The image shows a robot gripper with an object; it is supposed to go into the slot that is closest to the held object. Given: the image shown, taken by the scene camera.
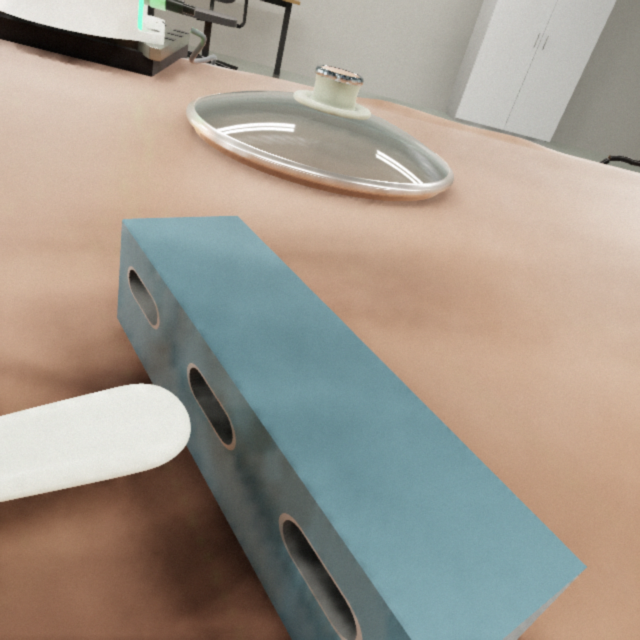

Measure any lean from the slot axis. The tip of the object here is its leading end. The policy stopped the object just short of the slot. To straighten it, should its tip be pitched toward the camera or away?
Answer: Its tip should be pitched away from the camera.
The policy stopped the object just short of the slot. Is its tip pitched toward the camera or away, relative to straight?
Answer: Its tip is pitched toward the camera.
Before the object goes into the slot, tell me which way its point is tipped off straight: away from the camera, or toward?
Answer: Toward
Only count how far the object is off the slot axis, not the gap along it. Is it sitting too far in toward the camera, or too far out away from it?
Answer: Too far in toward the camera
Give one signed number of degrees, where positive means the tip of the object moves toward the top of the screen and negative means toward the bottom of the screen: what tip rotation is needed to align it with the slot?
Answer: 2
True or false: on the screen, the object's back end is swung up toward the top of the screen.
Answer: True
